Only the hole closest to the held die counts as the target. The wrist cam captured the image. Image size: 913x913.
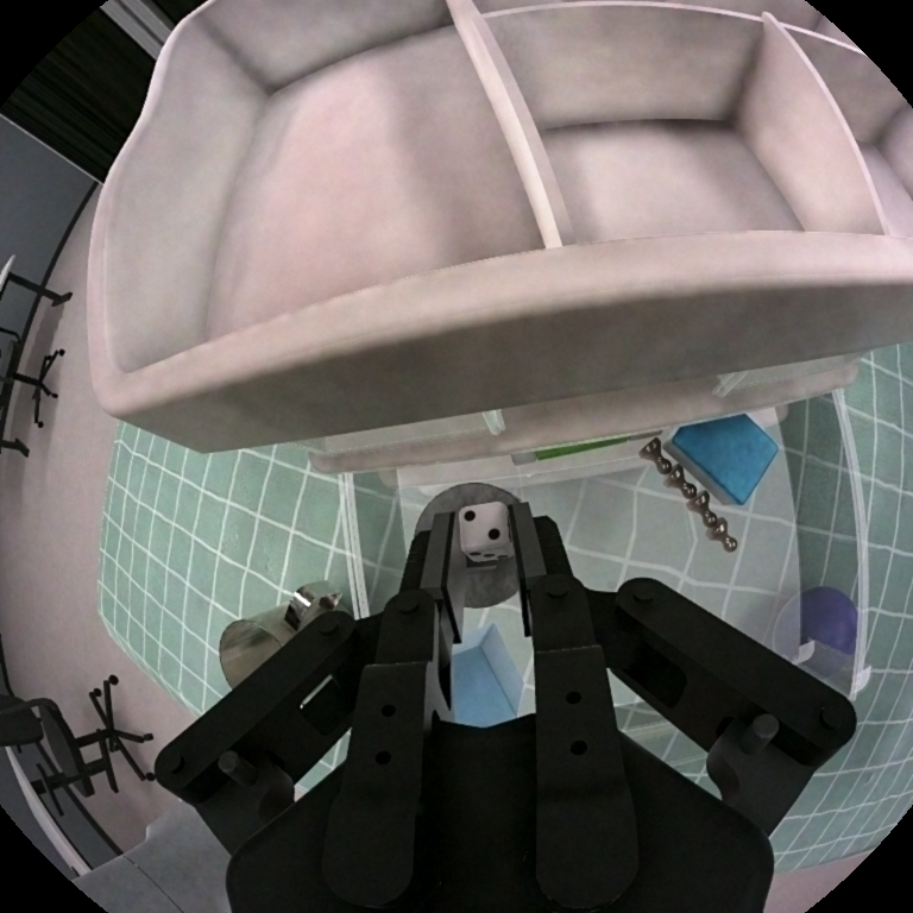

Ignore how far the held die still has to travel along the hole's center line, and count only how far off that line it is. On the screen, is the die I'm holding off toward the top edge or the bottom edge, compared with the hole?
top
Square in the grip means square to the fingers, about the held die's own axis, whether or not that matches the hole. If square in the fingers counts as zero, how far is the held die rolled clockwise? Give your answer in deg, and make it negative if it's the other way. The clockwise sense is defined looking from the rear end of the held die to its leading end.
1
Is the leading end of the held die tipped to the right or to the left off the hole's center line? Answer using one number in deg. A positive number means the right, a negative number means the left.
4
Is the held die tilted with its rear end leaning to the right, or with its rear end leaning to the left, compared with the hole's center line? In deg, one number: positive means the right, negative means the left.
-4
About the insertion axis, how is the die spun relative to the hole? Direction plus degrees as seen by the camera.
CCW 3°
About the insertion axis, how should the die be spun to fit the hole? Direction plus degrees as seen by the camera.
CW 3°
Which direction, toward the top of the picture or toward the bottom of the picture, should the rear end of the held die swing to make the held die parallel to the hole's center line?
Down
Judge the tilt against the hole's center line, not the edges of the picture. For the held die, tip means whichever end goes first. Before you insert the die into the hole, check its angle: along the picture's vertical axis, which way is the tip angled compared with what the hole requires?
Down
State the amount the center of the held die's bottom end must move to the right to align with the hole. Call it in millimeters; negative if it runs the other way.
-9
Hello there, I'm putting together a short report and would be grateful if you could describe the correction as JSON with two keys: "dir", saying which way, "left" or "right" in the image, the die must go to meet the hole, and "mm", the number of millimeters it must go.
{"dir": "left", "mm": 9}
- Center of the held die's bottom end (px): [492, 539]
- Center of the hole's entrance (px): [473, 546]
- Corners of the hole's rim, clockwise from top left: [447, 524], [494, 520], [499, 568], [452, 571]
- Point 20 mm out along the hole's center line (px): [461, 551]
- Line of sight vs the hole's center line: 13°
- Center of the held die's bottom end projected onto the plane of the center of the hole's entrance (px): [497, 537]
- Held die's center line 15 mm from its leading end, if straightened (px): [485, 543]
